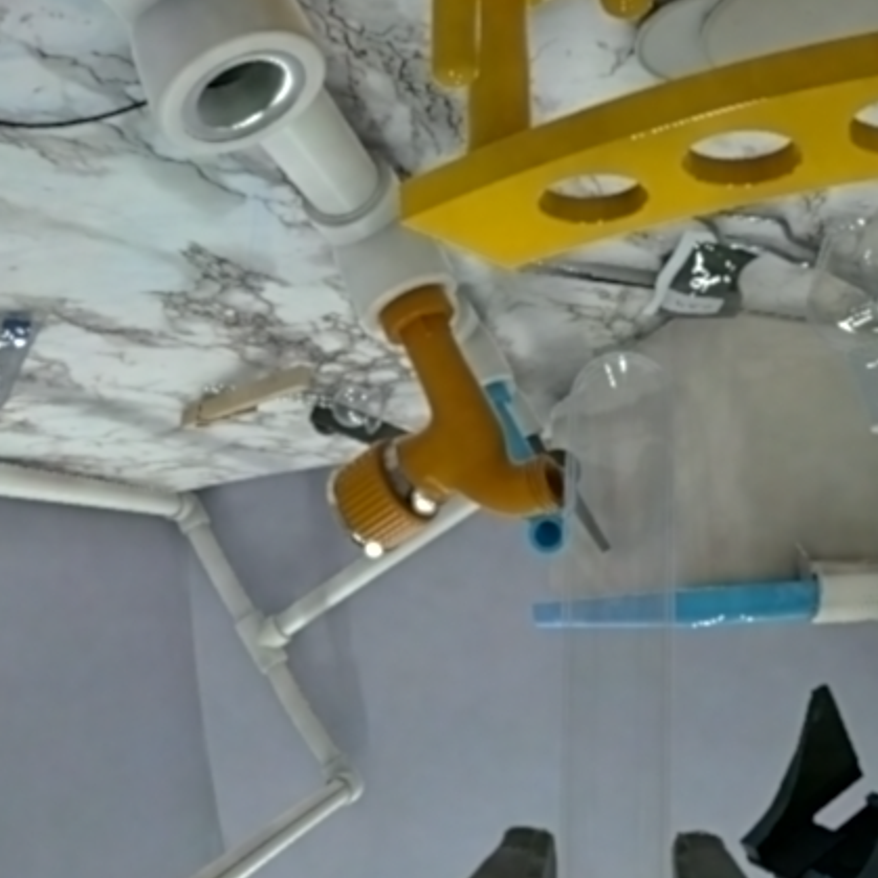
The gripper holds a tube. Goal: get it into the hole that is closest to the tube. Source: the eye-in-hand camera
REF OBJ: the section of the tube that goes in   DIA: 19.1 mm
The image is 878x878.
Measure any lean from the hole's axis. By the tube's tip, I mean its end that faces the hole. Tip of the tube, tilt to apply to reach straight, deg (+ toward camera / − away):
12°
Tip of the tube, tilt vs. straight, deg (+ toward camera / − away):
-12°
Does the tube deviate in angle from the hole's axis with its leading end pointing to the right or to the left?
Right
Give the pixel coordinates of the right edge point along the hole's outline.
(648, 197)
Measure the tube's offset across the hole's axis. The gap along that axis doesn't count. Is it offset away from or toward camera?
Toward
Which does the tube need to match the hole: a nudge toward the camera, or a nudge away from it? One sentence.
It needs a nudge away from the camera.
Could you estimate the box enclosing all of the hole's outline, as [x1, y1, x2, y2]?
[537, 176, 647, 223]
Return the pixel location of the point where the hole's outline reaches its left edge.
(537, 205)
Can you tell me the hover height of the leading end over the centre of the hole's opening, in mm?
36.1 mm
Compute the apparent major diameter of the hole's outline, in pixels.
110 px
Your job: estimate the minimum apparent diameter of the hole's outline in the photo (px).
47 px
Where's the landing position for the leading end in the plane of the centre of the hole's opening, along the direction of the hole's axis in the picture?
(612, 192)
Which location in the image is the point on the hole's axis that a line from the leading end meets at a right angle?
(603, 364)
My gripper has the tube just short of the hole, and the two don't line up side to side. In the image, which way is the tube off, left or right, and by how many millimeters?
Right, 3.8 mm
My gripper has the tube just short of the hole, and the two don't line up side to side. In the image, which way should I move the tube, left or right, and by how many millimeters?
Left, 3.8 mm
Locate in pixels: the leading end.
(623, 357)
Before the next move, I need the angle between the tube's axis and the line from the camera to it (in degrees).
62 degrees
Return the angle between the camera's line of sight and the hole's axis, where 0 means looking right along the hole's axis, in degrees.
63 degrees
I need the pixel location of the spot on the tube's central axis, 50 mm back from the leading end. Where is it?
(618, 614)
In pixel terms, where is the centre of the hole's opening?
(593, 200)
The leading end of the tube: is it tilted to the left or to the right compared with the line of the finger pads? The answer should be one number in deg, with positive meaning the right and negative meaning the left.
0
